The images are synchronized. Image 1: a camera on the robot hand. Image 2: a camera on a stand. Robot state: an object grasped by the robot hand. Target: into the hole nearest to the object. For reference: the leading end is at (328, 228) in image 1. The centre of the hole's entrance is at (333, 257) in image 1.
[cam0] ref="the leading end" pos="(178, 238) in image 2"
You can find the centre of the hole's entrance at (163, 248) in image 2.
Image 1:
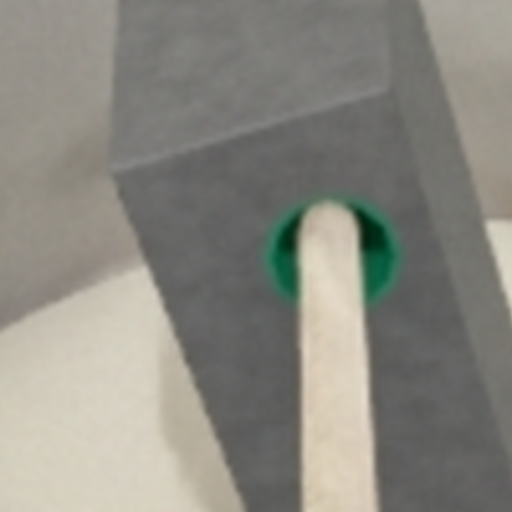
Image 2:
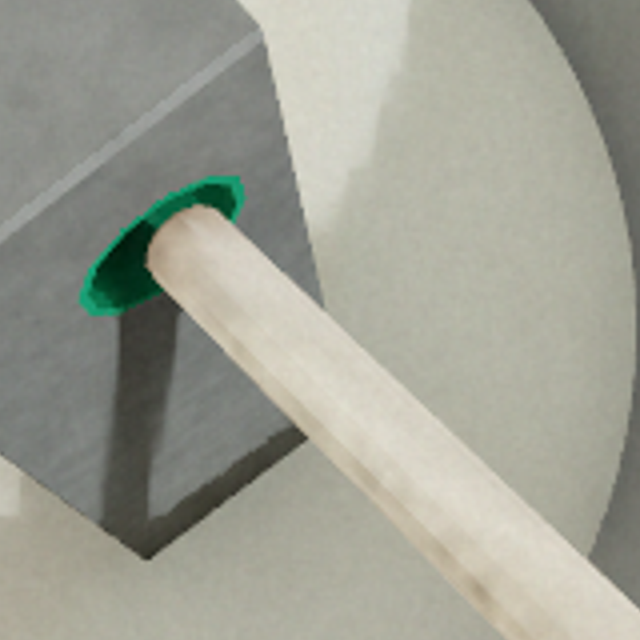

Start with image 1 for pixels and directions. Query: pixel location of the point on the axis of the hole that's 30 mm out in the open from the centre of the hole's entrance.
(339, 455)
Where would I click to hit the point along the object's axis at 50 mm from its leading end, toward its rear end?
(333, 428)
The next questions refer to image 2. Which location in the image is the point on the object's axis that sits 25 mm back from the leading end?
(485, 541)
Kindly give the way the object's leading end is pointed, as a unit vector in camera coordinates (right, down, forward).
[-0.55, -0.63, 0.54]
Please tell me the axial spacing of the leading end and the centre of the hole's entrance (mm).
1.6 mm
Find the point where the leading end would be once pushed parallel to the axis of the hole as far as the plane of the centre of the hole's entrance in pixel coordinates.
(162, 217)
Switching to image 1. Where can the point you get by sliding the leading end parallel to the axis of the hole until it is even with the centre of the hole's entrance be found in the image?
(328, 218)
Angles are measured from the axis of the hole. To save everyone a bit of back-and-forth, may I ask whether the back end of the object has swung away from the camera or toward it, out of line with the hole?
Toward
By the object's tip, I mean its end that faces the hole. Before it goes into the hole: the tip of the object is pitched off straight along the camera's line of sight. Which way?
Away from the lens
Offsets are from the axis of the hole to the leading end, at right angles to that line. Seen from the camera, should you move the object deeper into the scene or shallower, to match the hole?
Deeper
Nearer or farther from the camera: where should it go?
farther
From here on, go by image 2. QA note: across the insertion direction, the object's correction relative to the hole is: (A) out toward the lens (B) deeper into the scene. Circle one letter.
B
